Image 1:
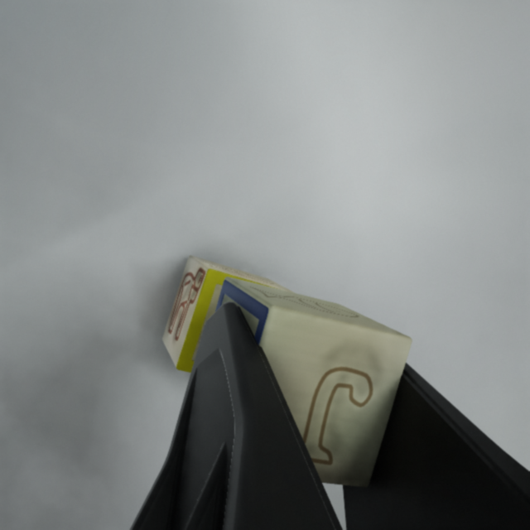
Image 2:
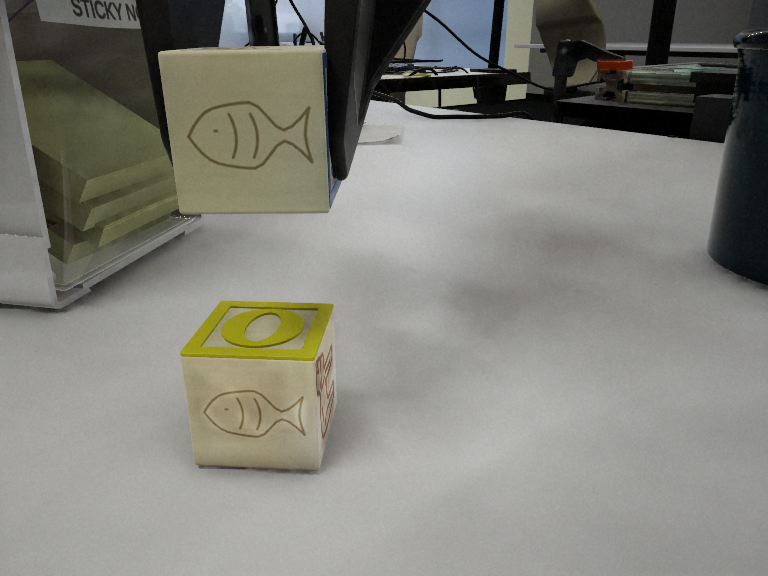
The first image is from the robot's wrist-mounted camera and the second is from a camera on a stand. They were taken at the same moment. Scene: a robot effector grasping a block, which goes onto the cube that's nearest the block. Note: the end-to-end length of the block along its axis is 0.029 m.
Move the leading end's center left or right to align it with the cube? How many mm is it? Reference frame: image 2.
left, 3.3 mm
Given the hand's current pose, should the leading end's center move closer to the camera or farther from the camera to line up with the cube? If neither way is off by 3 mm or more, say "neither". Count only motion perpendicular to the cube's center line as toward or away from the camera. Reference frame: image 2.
farther
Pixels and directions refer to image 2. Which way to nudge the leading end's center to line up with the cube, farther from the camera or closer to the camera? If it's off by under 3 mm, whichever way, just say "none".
farther
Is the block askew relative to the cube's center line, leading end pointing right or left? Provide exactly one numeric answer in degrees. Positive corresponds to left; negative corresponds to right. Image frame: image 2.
-1
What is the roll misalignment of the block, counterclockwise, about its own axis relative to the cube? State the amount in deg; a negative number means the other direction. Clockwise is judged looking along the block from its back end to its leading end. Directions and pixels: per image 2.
2
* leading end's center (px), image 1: (266, 352)
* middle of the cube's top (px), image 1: (241, 331)
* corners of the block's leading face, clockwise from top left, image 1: (223, 275), (340, 304), (305, 422), (187, 404)
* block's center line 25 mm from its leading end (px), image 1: (313, 393)
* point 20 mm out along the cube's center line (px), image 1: (263, 353)
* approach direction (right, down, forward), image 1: [-0.32, -0.15, 0.94]
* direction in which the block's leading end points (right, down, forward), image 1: [-0.33, -0.15, 0.93]
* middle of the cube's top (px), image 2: (263, 326)
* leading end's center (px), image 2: (268, 196)
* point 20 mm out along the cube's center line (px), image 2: (256, 244)
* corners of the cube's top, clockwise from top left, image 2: (220, 299), (334, 303), (314, 357), (178, 353)
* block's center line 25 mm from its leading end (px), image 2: (258, 71)
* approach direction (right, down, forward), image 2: [0.00, 0.93, 0.37]
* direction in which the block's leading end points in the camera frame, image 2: [0.02, 0.93, 0.37]
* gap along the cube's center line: 31.6 mm
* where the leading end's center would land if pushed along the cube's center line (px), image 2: (278, 331)
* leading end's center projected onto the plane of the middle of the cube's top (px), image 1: (230, 318)
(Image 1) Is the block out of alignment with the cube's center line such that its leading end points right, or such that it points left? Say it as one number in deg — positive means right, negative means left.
-1
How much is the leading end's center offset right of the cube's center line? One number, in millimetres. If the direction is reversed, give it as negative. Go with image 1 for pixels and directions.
-3.0
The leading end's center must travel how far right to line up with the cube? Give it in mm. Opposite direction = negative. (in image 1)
3.0
